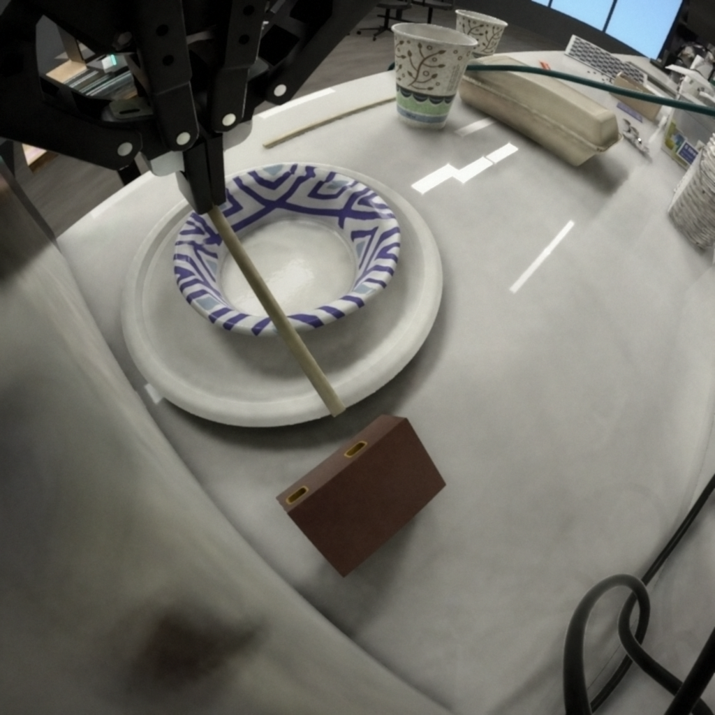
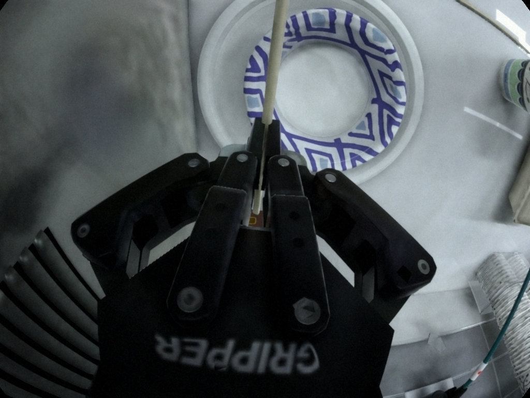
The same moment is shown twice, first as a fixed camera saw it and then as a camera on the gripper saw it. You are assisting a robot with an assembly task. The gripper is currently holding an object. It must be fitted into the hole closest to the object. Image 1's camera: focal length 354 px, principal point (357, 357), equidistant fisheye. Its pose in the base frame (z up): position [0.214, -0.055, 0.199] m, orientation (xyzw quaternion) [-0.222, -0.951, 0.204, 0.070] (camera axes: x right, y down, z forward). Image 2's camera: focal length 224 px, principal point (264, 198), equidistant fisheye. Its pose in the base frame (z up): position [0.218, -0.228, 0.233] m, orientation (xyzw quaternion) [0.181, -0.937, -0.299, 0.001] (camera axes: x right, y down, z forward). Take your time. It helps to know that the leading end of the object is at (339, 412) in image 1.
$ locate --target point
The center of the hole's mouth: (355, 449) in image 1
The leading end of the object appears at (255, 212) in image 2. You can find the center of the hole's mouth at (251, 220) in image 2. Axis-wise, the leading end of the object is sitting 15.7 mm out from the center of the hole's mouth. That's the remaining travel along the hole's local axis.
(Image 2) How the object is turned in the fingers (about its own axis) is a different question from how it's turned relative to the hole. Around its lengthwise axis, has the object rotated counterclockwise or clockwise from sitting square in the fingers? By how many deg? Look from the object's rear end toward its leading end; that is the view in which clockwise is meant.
Hard to tell from this view: probably between 31.0° clockwise and 5.0° counterclockwise. I'd look again from closer, or from another side.

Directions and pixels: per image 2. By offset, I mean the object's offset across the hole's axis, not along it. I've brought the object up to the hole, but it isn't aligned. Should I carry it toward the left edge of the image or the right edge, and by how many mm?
The left edge, 3.6 mm

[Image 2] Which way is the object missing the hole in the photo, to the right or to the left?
It's missing it to the right.

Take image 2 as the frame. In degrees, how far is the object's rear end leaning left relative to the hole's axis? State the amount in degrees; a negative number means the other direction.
0.6

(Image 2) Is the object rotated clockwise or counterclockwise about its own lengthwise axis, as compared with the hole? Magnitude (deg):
Hard to tell from this view: probably between 47.0° clockwise and 10.0° clockwise. A closer look or another angle would help.

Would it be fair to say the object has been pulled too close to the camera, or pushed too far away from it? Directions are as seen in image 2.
pushed

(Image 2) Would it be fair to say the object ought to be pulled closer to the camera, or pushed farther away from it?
pulled
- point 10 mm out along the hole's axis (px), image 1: (342, 429)
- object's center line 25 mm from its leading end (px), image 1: (305, 361)
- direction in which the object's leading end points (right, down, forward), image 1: [0.52, 0.84, 0.16]
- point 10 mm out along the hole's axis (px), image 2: (251, 216)
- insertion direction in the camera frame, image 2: [-0.09, 0.44, 0.89]
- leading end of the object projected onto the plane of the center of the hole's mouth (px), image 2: (255, 217)
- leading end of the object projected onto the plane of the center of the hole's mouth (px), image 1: (359, 442)

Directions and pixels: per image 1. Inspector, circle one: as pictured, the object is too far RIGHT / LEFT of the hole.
Right

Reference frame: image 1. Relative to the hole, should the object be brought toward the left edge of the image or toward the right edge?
It should be brought toward the left edge.

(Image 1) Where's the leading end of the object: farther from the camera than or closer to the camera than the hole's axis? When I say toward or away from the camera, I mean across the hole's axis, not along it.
farther
